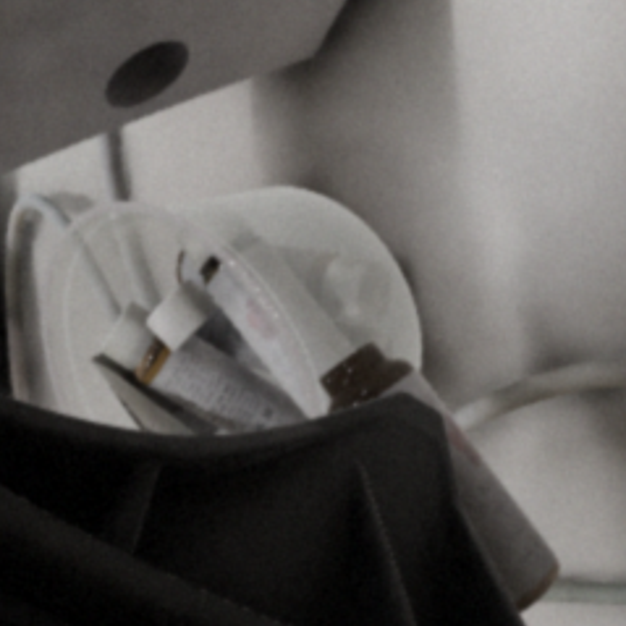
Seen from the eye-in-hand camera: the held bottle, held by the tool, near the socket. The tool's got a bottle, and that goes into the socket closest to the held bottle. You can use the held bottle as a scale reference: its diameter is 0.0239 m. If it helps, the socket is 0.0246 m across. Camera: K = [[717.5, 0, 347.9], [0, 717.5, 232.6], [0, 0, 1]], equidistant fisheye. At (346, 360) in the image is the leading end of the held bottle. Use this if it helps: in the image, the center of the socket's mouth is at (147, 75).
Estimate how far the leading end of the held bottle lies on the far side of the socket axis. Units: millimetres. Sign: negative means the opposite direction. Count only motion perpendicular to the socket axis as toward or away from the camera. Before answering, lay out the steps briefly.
Leading end at (346, 360), socket at (147, 75)
Gap along the axis ≈ 87.2 mm
Pushed straight in, it lands at (150, 78)
Its miss has a component of 4.9 px away from the camera
Scale that way ≈ 1.85 px/mm
Offset = 4.9 / 1.85 = 2.6 mm
Final answer: 2.6
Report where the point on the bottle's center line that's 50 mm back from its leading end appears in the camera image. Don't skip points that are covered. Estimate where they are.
(473, 531)
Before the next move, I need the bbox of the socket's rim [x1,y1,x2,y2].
[105, 40, 188, 107]
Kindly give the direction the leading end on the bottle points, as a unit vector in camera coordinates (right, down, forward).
[-0.59, -0.79, 0.20]
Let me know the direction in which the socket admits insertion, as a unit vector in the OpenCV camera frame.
[-0.58, -0.80, 0.17]
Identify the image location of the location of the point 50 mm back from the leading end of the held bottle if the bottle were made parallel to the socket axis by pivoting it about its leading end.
(471, 531)
